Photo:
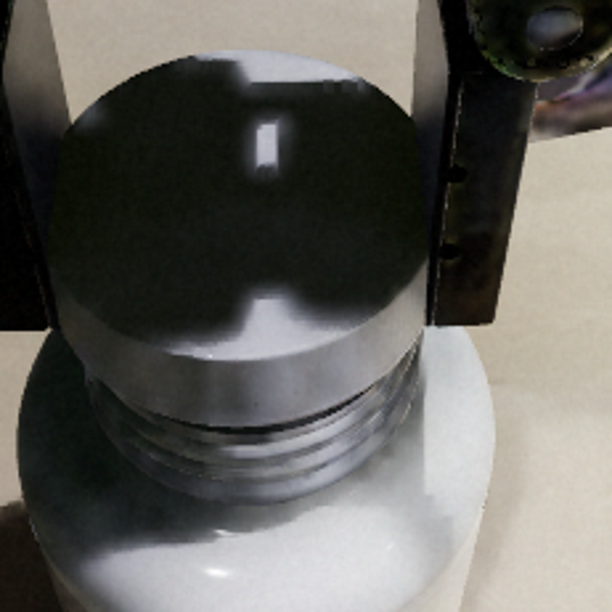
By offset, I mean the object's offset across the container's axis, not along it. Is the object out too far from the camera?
Yes
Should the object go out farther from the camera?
No
